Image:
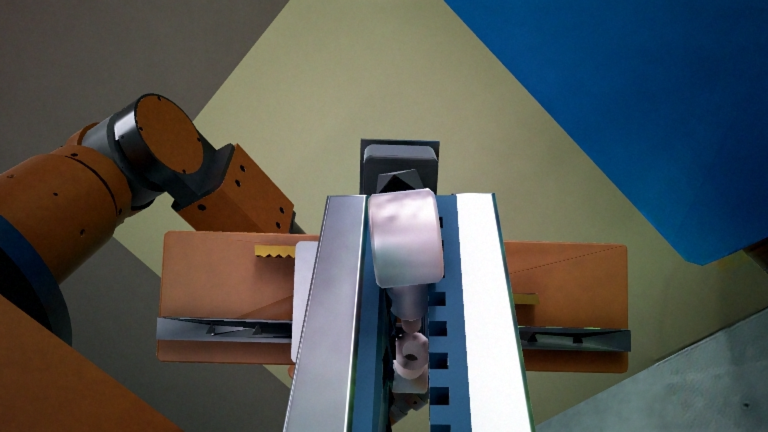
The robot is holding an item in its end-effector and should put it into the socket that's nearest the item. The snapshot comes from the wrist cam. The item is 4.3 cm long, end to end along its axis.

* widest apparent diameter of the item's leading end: 20 px
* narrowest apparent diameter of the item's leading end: 19 px
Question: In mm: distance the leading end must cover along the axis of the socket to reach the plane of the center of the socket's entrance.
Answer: Unclear from nearly end-on: about 0 to 7 mm. A side view would settle it.
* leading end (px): (411, 324)
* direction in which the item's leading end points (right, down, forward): [0.06, 0.41, 0.91]
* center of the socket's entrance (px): (412, 350)
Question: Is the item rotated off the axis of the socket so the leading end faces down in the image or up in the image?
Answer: down
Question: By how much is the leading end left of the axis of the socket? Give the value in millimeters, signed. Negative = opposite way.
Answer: 0.3
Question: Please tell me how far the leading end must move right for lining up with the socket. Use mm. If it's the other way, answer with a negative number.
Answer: 0.3
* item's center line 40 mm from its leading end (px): (404, 230)
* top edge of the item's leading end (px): (411, 314)
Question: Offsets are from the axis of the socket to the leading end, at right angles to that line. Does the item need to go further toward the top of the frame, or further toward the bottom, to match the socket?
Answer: Further toward the bottom
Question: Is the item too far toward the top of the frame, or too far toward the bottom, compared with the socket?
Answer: Too far toward the top
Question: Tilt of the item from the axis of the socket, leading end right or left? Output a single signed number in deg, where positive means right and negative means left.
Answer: 5
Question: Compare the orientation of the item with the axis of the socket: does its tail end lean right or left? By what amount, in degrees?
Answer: left, 5°
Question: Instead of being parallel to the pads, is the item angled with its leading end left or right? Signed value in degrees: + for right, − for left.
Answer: 0
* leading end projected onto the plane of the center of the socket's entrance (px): (410, 326)
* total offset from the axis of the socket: 4.0 mm
